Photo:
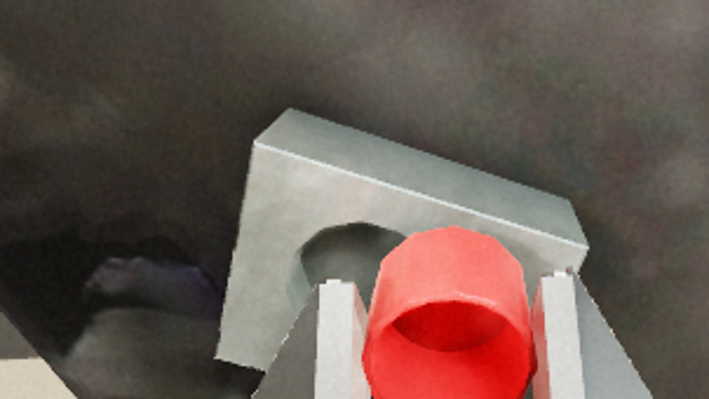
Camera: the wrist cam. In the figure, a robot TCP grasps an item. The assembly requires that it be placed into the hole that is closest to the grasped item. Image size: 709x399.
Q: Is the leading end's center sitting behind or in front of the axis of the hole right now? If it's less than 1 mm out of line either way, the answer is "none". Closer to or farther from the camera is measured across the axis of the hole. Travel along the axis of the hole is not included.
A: In front
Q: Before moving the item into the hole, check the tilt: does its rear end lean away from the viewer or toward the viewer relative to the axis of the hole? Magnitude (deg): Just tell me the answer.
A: Away, 4°
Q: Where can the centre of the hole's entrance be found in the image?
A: (363, 291)
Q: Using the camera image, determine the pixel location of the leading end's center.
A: (451, 292)
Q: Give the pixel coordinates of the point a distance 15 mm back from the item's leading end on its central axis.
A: (451, 328)
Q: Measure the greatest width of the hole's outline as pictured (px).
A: 152 px
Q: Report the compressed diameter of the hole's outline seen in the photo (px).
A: 129 px
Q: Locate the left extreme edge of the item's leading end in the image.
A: (374, 281)
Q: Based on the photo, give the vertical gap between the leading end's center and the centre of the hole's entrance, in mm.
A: 7.2 mm
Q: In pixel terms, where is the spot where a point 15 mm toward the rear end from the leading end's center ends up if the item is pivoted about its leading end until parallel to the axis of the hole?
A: (450, 324)
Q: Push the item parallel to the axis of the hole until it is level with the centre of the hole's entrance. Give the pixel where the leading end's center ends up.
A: (451, 279)
